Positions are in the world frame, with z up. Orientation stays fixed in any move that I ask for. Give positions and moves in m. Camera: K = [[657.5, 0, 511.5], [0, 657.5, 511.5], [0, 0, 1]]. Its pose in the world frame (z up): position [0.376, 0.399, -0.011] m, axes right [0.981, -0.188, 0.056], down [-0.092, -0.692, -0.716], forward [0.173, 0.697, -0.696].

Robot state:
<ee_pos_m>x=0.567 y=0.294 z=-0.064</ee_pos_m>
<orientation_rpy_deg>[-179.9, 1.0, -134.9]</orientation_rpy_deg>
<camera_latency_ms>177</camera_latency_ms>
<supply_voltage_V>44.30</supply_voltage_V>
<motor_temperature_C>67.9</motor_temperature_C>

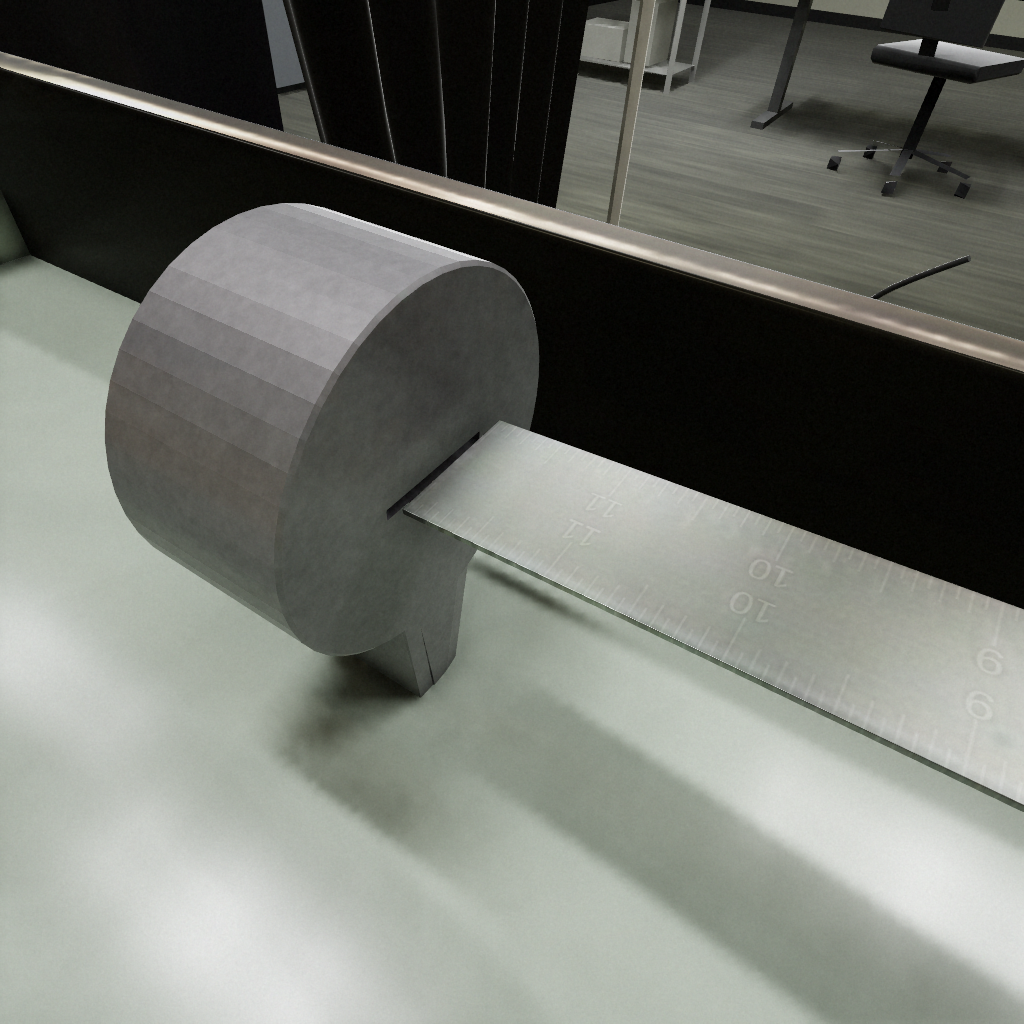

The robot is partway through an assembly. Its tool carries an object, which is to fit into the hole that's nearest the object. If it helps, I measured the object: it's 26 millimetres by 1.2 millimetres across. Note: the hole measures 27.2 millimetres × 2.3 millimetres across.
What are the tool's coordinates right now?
x=0.567 y=0.294 z=-0.064
